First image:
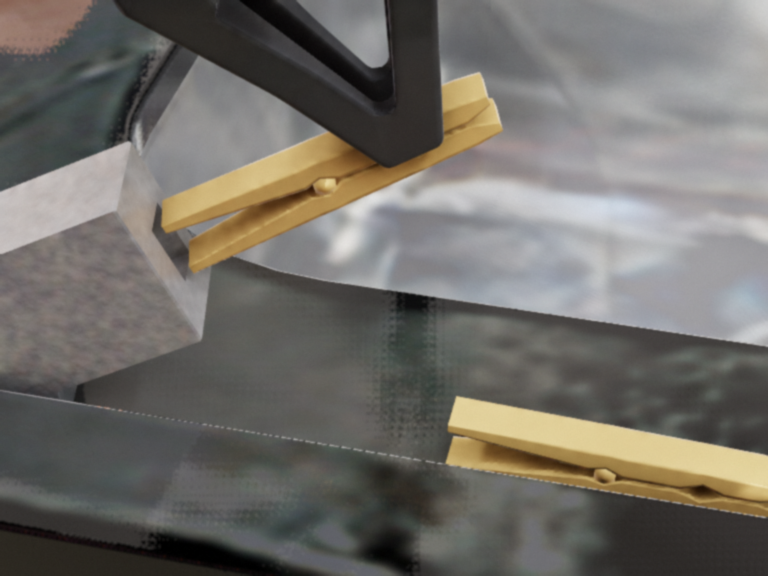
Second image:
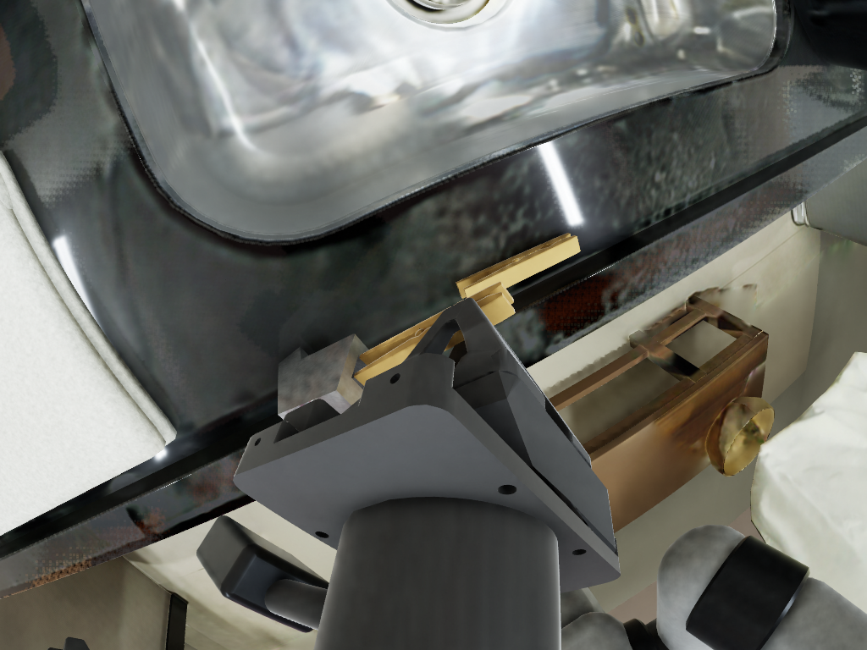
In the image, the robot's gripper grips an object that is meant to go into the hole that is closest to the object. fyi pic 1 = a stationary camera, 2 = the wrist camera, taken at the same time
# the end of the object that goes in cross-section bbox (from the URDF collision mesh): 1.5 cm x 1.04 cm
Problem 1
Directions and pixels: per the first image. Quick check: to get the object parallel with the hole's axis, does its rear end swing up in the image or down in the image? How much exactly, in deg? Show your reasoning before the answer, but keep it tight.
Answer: Leading end at (178, 237)
50 mm back along its center line: (375, 151)
If it were straight, that would be at (376, 162)
The difference has a component of 11.0 px up in the image
At about 4.5 px/mm, that's 11.0 / 4.5 = 2.4 mm
Its rear end leans asin(2.4 / 50) = 3° that way, so its leading end points down in the image
Answer: 3° down
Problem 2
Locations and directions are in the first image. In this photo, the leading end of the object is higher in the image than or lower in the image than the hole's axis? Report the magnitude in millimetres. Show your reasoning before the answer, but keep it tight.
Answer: Leading end at (178, 237), hole at (171, 242)
Gap along the axis ≈ 1.8 mm
Pushed straight in, it lands at (170, 239)
Its miss has a component of 2.5 px up in the image
Scale that way ≈ 4.36 px/mm
Offset = 2.5 / 4.36 = 0.6 mm
Answer: 0.6 mm higher
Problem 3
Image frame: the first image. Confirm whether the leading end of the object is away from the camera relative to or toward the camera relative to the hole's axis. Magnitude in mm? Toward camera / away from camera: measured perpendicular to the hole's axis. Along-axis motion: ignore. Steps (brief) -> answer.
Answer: The first image: leading end at (178, 237), hole at (171, 242)
The second image: leading end at (364, 372), hole at (362, 373)
Let g be the gap along the axis, d the offset away from the first image's camera, and s the offset downward in the first image
s ≈ -0.6 mm
In the first image it looks 1.8 mm out along the axis: 0.93 g + 0.36 d = 1.8
In the second image it looks -0.3 mm across the axis (down is positive): -1.0 d - 0.04 s = -0.3
Solving: g = 1.8 mm, d = 0.3 mm
Answer: 0.3 mm away
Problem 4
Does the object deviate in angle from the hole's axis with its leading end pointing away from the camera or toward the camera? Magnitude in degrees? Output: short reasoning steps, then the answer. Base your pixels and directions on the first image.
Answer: Leading end at (178, 237)
50 mm back along its center line: (375, 151)
If it were straight, that would be at (376, 162)
The difference has a component of 3.2 px away from the camera
At about 1.01 px/mm, that's 3.2 / 1.01 = 3.2 mm
Its rear end leans asin(3.2 / 50) = 4° that way, so its leading end points toward the camera
Answer: 4° toward
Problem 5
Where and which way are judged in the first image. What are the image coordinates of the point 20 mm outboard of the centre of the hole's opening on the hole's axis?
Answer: (249, 213)
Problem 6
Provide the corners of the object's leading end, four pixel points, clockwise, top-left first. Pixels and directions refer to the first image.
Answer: (162, 200), (193, 247), (193, 273), (161, 226)
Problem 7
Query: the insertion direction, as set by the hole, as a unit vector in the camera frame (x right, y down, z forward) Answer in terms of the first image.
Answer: [-0.91, 0.32, 0.25]
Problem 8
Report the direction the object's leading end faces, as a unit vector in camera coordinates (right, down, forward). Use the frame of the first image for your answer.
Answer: [-0.91, 0.38, 0.19]
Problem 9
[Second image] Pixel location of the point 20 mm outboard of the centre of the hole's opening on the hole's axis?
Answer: (395, 359)
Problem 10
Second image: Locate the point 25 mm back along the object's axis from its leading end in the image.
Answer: (404, 351)
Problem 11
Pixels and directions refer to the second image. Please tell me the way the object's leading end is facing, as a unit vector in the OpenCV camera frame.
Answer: [-0.80, 0.43, 0.42]
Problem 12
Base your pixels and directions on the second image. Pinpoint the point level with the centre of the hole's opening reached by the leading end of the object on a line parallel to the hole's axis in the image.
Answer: (361, 373)
